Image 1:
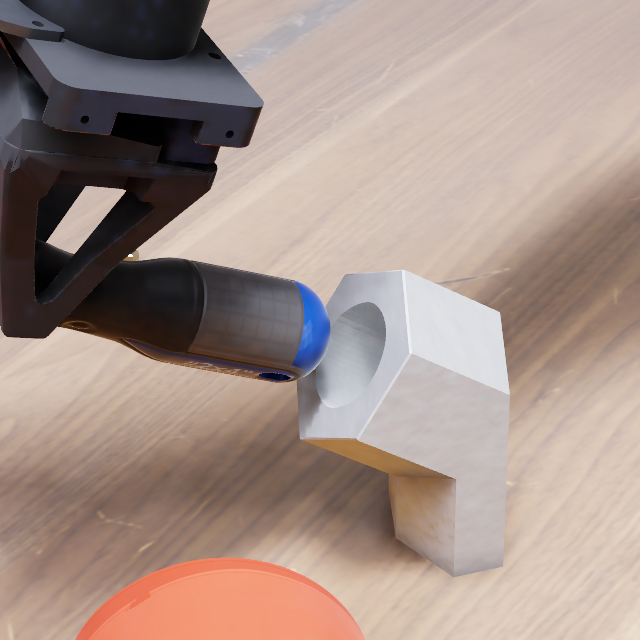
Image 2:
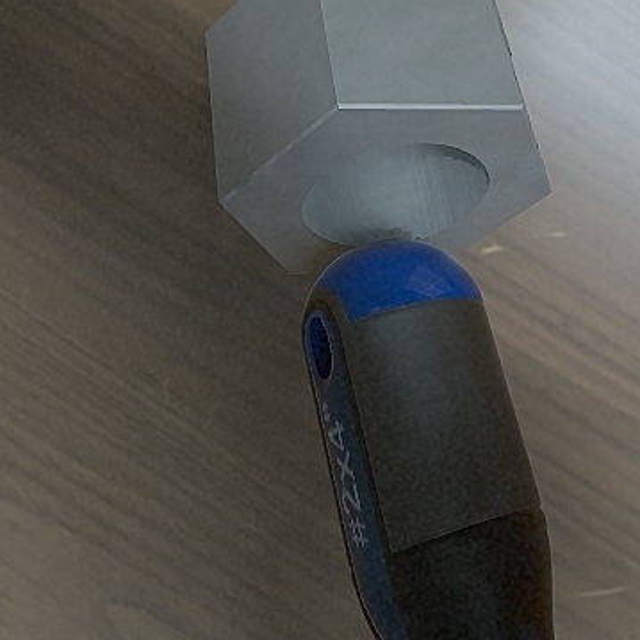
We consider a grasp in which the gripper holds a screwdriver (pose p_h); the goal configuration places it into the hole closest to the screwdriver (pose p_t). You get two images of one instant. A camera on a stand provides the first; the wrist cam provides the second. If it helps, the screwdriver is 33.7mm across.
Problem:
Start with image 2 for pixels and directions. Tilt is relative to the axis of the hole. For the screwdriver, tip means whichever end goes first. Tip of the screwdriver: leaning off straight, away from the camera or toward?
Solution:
Toward
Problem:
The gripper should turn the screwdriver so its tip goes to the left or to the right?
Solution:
So the tip goes to the right.
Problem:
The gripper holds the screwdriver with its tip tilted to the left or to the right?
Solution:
The tip is tilted to the left.
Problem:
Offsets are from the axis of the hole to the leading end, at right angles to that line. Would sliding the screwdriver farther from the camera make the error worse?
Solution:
Yes
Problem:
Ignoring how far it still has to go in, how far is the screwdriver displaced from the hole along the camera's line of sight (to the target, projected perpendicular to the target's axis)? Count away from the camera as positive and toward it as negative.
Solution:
+2 mm
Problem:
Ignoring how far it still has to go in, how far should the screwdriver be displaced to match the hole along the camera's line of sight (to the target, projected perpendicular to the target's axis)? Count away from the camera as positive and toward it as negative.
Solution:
-2 mm
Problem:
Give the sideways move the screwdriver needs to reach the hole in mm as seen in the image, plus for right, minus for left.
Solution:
+6 mm
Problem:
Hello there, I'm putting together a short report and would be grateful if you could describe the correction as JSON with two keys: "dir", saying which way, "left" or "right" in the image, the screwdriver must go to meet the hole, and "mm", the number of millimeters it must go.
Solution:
{"dir": "right", "mm": 6}
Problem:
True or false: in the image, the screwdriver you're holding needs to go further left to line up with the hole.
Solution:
False
